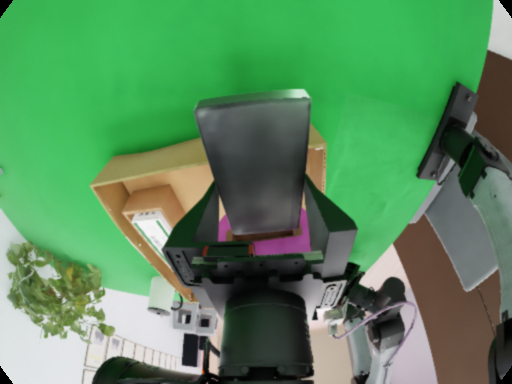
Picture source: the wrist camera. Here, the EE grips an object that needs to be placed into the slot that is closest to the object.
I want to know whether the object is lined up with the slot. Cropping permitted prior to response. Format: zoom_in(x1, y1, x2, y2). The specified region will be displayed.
zoom_in(140, 50, 370, 280)
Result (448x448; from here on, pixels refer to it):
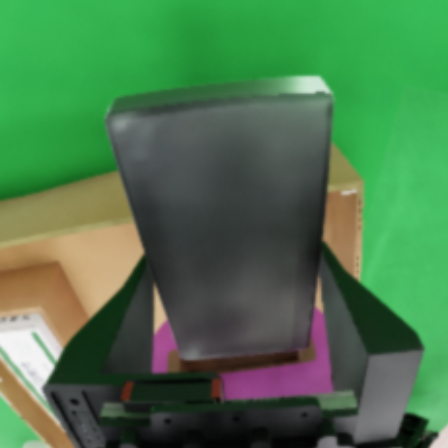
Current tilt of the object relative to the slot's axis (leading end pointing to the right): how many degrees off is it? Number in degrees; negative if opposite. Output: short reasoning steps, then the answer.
Leading end at (244, 344)
50 mm back along its center line: (239, 294)
If it were straight, that would be at (234, 287)
The difference has a component of 3.6 px to the right
At about 1.9 px/mm, that's 3.6 / 1.9 = 1.9 mm
Its rear end leans asin(1.9 / 50) = 2° that way, so its leading end points to the left
So: -2
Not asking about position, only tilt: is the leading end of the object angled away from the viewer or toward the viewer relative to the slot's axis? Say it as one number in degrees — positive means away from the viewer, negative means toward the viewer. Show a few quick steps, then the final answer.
If it were straight, the object would be seen about 38° from end-on
It's seen about 32° from end-on
Its rear end leans 38 - 32 = 6° toward the viewer, so its leading end points away from the viewer
So: 6
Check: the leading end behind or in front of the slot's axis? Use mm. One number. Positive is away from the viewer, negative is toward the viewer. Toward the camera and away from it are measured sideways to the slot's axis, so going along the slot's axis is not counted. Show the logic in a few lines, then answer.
Leading end at (244, 344), slot at (240, 356)
Gap along the axis ≈ 18.5 mm
Pushed straight in, it lands at (247, 361)
Its miss has a component of 7.1 px toward the viewer
Scale that way ≈ 1.22 px/mm
Offset = 7.1 / 1.22 = 5.8 mm
So: -5.8
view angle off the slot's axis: 37°
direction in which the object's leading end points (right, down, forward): [0.09, 0.65, 0.75]
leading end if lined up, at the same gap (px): (236, 338)
